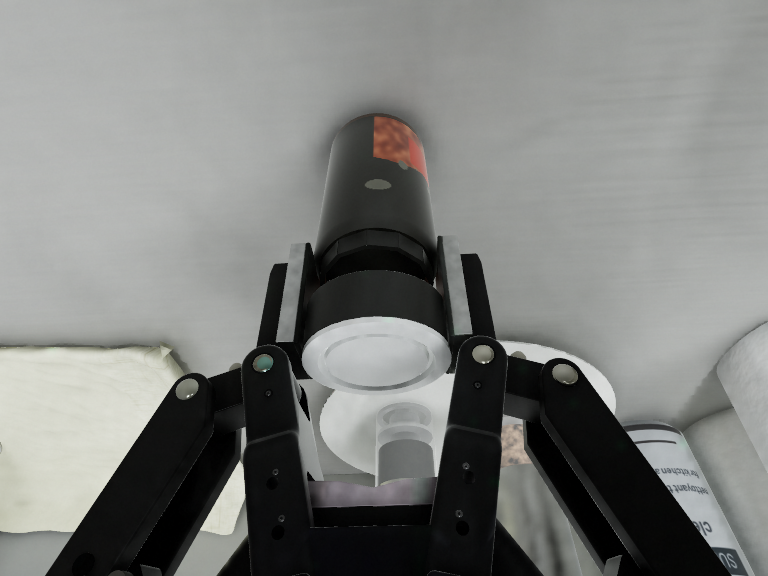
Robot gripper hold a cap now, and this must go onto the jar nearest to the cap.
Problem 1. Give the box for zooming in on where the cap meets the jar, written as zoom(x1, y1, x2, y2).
zoom(280, 180, 480, 380)
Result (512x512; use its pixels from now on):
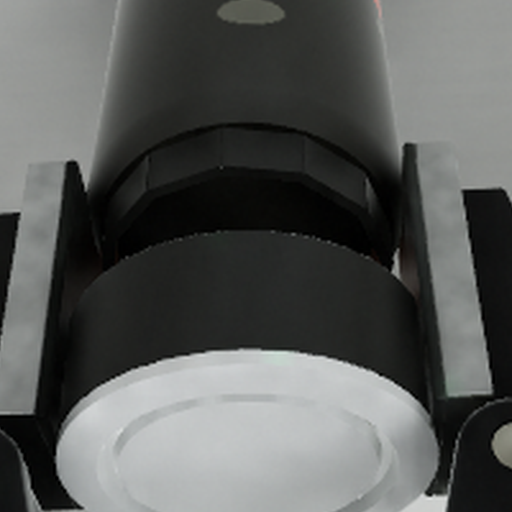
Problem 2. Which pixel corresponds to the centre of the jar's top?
(246, 278)
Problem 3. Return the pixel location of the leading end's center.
(246, 344)
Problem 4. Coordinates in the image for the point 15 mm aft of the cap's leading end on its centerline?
(247, 457)
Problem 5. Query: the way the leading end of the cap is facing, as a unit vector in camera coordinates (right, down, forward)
[-0.02, -0.79, 0.62]
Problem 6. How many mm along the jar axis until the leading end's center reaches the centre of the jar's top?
8.9 mm
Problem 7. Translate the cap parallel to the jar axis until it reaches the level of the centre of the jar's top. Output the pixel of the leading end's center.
(247, 289)
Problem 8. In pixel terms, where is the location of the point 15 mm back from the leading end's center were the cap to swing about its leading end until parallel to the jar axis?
(245, 449)
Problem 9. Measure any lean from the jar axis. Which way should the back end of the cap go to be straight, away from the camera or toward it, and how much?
Toward the camera, 7 degrees.
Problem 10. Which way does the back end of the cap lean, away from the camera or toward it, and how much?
Away from the camera, 7 degrees.
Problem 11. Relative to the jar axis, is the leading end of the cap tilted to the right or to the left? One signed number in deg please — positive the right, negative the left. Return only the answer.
-1
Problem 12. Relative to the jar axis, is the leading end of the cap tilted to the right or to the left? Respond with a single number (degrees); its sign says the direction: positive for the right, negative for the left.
-1
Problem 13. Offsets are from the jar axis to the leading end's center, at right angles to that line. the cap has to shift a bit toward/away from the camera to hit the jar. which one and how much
toward, 1.8 mm
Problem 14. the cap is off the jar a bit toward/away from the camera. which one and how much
away, 1.8 mm
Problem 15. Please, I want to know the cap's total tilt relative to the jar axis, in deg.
7°
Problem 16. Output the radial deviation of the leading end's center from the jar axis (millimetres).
1.8 mm
